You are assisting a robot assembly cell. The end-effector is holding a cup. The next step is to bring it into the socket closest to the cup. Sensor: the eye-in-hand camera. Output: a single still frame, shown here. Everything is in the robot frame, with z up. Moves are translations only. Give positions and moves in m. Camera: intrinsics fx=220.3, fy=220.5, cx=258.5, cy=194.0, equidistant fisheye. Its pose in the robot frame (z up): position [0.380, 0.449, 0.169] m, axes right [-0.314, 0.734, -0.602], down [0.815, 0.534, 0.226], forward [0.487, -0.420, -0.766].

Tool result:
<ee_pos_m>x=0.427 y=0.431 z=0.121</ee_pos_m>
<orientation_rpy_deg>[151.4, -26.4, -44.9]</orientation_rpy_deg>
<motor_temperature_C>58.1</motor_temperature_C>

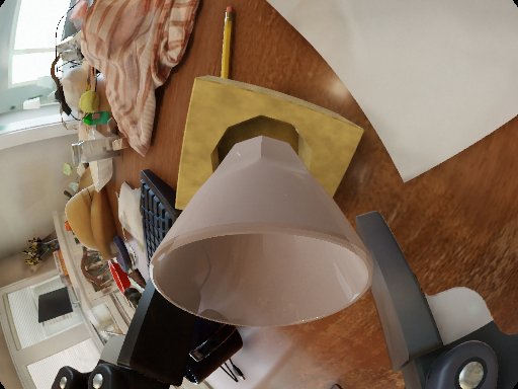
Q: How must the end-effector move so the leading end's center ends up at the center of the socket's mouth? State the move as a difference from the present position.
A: x=0.000 y=-0.004 z=-0.004
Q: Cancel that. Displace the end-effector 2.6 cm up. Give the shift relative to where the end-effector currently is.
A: x=0.000 y=0.000 z=0.026
